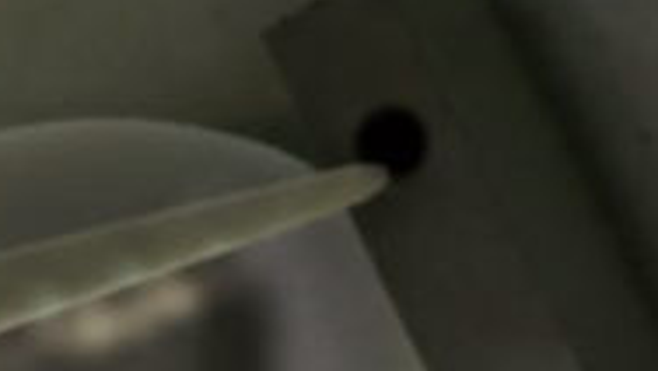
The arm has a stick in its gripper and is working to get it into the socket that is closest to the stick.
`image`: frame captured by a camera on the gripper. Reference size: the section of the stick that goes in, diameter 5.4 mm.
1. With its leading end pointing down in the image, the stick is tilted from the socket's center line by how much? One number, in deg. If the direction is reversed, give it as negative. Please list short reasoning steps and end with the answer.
Leading end at (381, 175)
50 mm back along its center line: (296, 201)
If it were straight, that would be at (249, 186)
The difference has a component of 17.9 px down in the image
At about 7.9 px/mm, that's 17.9 / 7.9 = 2.3 mm
Its back end leans asin(2.3 / 50) = 3° that way, so its leading end points up in the image
Final answer: -3
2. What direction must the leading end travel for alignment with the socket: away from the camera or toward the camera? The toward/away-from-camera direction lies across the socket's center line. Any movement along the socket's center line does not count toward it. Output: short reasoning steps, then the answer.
Leading end at (381, 175), socket at (391, 142)
Gap along the axis ≈ 2.3 mm
Pushed straight in, it lands at (386, 175)
Its miss has a component of 7.1 px away from the camera
Scale that way ≈ 6.84 px/mm
Offset = 7.1 / 6.84 = 1.0 mm
Final answer: toward
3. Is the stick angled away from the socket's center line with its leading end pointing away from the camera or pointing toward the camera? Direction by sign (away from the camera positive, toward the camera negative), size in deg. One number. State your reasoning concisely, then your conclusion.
If it were straight, the stick would be seen about 19° from end-on
It's seen about 12° from end-on
Its back end leans 19 - 12 = 7° toward the camera, so its leading end points away from the camera
Final answer: 7
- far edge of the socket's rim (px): (358, 145)
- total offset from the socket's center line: 4.8 mm
